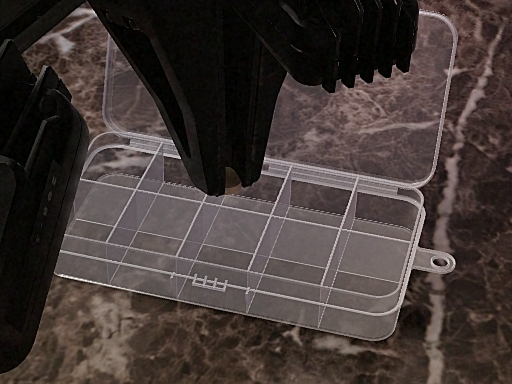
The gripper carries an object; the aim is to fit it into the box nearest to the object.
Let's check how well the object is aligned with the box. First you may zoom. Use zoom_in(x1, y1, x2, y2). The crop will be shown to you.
zoom_in(130, 160, 300, 330)
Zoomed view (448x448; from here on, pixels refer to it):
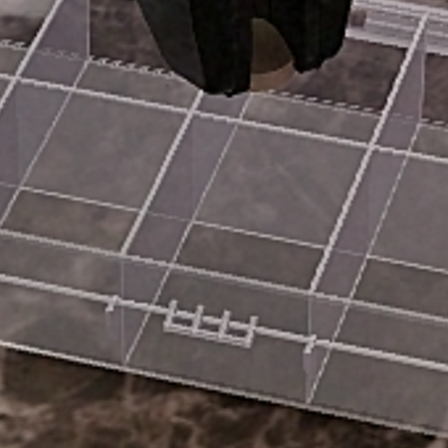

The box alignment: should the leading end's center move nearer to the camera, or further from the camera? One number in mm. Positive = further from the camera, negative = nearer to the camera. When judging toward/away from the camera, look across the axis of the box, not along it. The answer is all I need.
+0.2

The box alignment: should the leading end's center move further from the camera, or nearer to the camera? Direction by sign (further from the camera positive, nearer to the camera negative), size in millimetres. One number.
+0.2

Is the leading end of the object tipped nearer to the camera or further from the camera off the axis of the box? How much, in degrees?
0.7° nearer

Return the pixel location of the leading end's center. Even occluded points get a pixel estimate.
(249, 72)

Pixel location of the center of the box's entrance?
(249, 200)

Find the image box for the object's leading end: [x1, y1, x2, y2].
[203, 44, 296, 101]

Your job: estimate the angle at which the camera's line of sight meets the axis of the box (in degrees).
49.8

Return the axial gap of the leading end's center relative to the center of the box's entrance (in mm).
21.3

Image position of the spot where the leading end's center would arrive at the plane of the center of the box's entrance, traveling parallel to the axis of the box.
(247, 201)
